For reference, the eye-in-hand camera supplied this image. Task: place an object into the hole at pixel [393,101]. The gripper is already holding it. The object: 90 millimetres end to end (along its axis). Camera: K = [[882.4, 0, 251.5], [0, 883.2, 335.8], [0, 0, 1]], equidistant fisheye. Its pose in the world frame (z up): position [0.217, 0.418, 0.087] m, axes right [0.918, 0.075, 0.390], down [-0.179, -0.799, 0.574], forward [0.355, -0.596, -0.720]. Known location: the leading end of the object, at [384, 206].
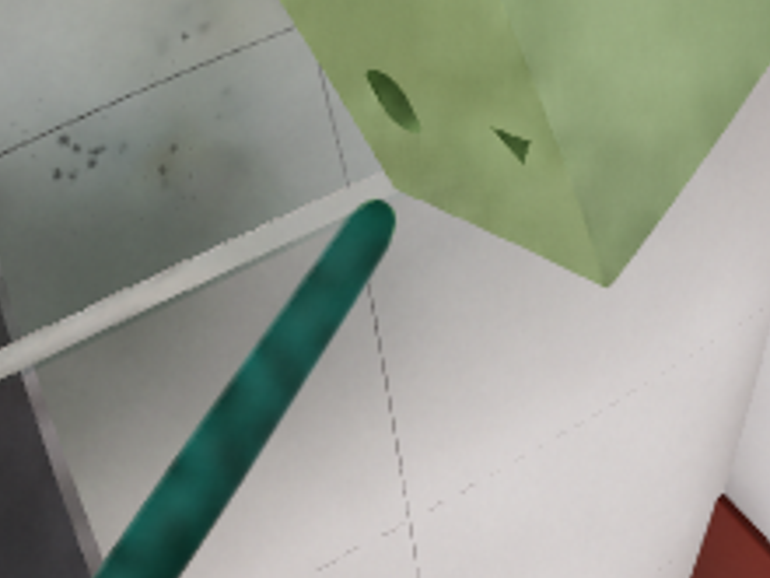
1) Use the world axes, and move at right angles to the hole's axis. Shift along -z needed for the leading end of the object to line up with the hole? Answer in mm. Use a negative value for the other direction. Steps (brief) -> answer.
Move right ≈ -5.8 mm, along [0.57, -0.50, 0.66]
Move to the far side ≈ -2.8 mm, along [0.27, -0.64, -0.72]
z: -5.8 × 0.66 + -2.8 × -0.72 = -1.8 mm
Answer: 1.8
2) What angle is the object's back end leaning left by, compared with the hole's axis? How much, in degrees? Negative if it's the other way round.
-8
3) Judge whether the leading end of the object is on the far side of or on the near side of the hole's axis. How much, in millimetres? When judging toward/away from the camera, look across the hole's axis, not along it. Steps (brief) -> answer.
Leading end at [384, 206], hole at [393, 101]
Gap along the axis ≈ 7.1 mm
Pushed straight in, it lands at [432, 153]
Its miss has a component of 11.7 px to the far side
Scale that way ≈ 4.14 px/mm
Offset = 11.7 / 4.14 = 2.8 mm
Answer: 2.8 mm to the far side
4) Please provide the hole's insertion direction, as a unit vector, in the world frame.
[0.78, 0.58, -0.23]
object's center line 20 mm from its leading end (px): [264, 389]
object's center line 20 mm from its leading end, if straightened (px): [237, 368]
